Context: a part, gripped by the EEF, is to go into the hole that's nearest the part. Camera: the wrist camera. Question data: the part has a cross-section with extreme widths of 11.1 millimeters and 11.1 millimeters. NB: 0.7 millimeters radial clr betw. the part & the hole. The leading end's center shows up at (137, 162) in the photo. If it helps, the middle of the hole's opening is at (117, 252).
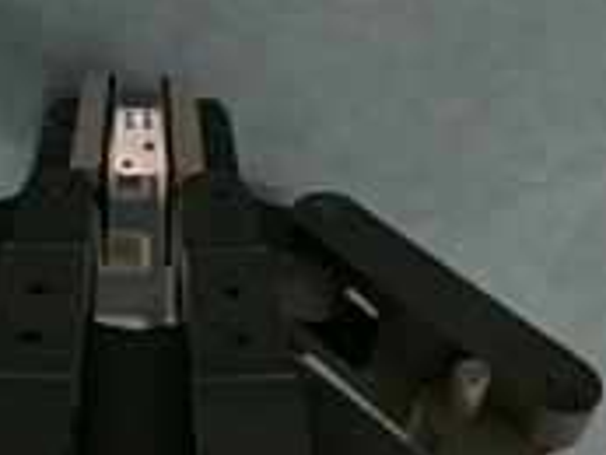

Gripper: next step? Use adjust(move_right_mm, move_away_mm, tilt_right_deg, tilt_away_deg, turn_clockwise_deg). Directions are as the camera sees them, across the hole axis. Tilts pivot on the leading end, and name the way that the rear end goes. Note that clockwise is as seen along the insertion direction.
adjust(-4.0, -6.2, 1, -1, 2)

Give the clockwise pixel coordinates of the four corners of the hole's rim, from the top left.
(91, 233), (145, 235), (145, 271), (88, 269)

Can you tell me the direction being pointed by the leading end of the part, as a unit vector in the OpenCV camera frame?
[-0.06, 0.90, 0.44]

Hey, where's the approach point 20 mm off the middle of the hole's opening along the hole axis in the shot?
(118, 180)

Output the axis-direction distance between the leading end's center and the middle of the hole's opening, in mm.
20.5 mm

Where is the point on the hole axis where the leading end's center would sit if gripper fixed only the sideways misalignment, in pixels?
(118, 178)

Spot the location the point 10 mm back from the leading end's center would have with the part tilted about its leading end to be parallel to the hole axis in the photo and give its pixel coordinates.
(138, 124)

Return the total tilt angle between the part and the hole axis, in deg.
1°
